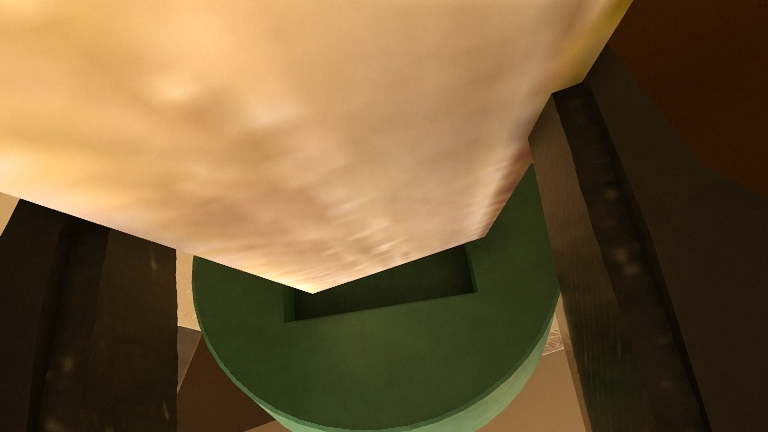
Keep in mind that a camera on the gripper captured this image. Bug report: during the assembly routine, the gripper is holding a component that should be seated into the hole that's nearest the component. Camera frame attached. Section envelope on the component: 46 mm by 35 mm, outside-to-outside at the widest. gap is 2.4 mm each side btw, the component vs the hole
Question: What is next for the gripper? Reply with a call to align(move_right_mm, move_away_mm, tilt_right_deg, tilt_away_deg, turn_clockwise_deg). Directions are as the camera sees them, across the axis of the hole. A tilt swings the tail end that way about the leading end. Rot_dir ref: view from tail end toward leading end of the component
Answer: align(-4.2, -3.1, 2, 21, 9)

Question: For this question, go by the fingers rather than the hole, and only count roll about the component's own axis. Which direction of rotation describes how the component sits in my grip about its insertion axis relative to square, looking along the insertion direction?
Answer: Counterclockwise

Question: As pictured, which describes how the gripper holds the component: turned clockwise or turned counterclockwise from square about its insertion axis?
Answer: It's held turned counterclockwise from square.

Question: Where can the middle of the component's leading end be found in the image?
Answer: (377, 201)

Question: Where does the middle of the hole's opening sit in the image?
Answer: (372, 240)

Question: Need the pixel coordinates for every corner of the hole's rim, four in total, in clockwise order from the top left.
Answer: (279, 196), (451, 167), (478, 291), (284, 322)

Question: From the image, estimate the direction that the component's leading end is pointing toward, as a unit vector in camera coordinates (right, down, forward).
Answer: [0.07, 0.18, 0.98]

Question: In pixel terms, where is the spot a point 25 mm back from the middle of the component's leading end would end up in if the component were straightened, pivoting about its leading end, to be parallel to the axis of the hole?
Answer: (362, 142)

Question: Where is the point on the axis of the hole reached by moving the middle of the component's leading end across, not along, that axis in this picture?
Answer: (364, 215)

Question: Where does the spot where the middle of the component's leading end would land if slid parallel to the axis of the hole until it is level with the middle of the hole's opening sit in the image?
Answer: (384, 227)

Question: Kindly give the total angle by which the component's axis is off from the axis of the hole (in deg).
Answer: 20.8
